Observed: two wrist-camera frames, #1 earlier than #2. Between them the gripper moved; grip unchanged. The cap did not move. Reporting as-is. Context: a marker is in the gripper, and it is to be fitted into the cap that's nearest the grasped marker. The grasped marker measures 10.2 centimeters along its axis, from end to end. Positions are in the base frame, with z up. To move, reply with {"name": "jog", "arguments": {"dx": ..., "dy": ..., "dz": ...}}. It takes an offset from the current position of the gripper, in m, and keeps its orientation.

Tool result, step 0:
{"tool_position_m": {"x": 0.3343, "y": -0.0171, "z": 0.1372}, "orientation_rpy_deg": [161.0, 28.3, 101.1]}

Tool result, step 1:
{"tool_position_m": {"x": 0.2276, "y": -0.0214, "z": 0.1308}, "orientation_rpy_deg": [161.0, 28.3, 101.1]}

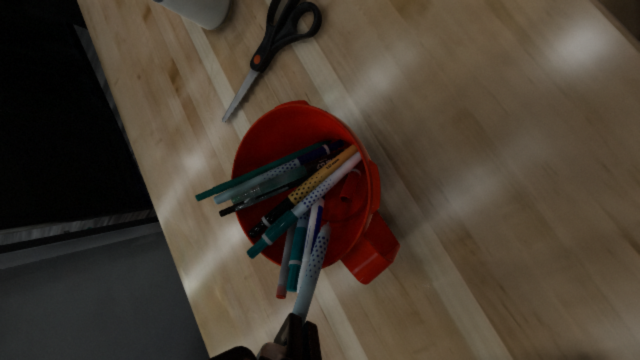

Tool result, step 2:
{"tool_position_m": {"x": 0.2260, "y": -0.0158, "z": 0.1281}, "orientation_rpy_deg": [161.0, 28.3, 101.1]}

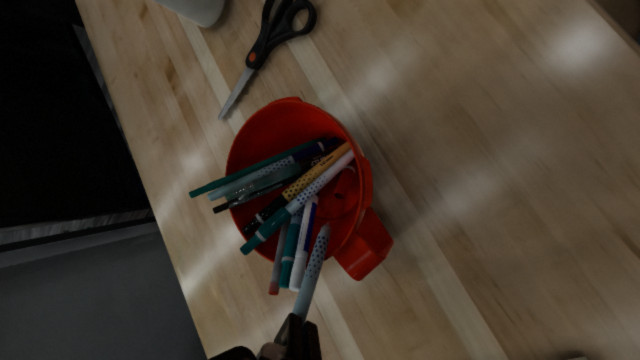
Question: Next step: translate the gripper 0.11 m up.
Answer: {"name": "jog", "arguments": {"dx": 0.0000, "dy": 0.0000, "dz": 0.1100}}
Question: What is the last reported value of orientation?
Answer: [161.0, 28.3, 101.1]
